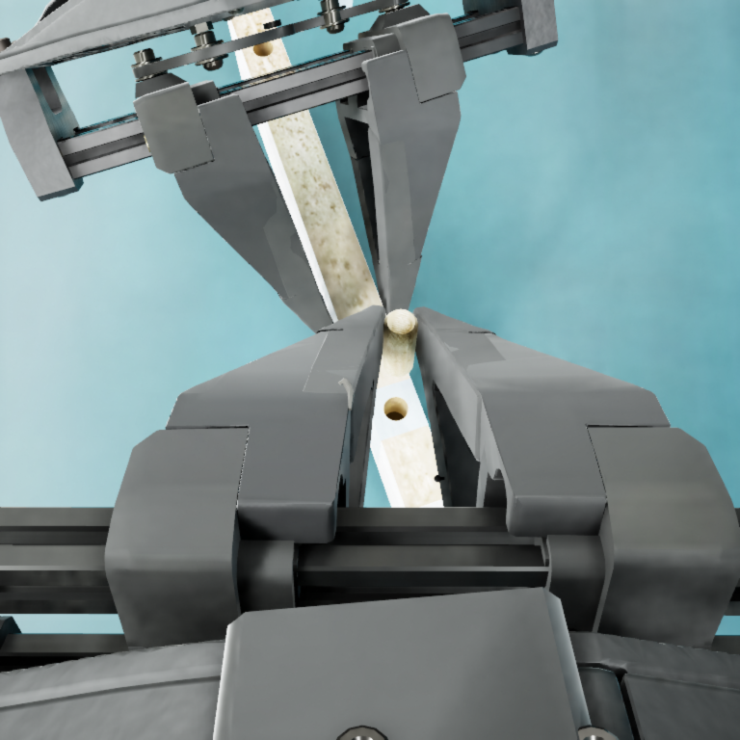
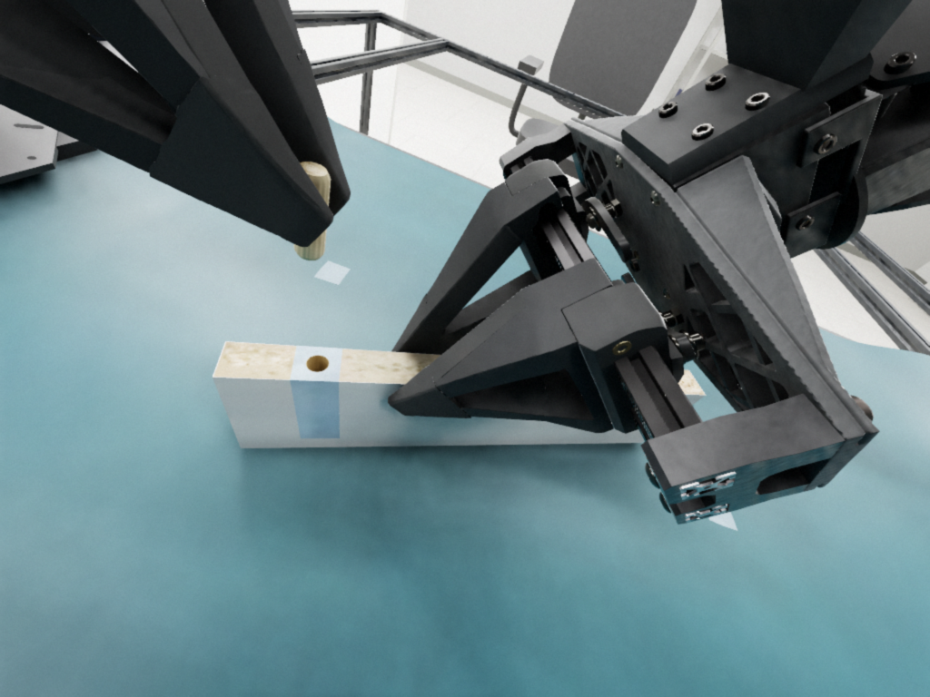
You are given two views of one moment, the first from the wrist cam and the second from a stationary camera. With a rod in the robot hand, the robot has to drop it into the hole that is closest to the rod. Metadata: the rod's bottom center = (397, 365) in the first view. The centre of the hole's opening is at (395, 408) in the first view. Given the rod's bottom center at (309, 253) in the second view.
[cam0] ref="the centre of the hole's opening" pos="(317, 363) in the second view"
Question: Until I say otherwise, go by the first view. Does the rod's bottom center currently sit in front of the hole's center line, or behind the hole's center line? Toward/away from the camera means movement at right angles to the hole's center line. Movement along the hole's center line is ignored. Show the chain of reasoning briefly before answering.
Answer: The first view: bottom at (397, 365), hole at (395, 408)
The second view: bottom at (309, 253), hole at (317, 363)
Let g be the gap along the axis, d the offset away from the first view's camera, and s the offset to the right in the first view
s ≈ -0.7 mm
In the first view it looks 11.3 mm out along the axis: 0.28 g + 0.96 d + 0.01 s = 11.3
In the second view it looks 31.4 mm out along the axis: 0.62 g - 0.42 d - 0.67 s = 31.4
Solving: g = 48.3 mm, d = -2.3 mm
=> in front
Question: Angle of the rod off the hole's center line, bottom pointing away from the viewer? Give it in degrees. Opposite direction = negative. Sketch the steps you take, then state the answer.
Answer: If it were straight, the rod would be seen about 20° from end-on
It's seen about 24° from end-on
Its upper end leans 24 - 20 = 4° away from the viewer, so its bottom points toward the viewer
=> -4
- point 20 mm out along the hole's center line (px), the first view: (397, 390)
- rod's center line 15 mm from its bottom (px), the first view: (399, 340)
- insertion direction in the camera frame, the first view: [0.01, 0.33, 0.94]
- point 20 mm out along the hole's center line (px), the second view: (317, 327)
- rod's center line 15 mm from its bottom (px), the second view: (311, 206)
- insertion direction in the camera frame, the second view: [-0.28, 0.65, 0.71]
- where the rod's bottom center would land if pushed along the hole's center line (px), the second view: (312, 359)
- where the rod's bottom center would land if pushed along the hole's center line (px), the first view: (393, 415)
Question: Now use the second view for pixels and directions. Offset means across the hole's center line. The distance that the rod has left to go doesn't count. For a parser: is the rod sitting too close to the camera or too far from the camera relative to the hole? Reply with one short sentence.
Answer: It is too far from the camera.
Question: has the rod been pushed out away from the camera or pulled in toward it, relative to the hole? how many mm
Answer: pushed out away from the camera, 1.9 mm
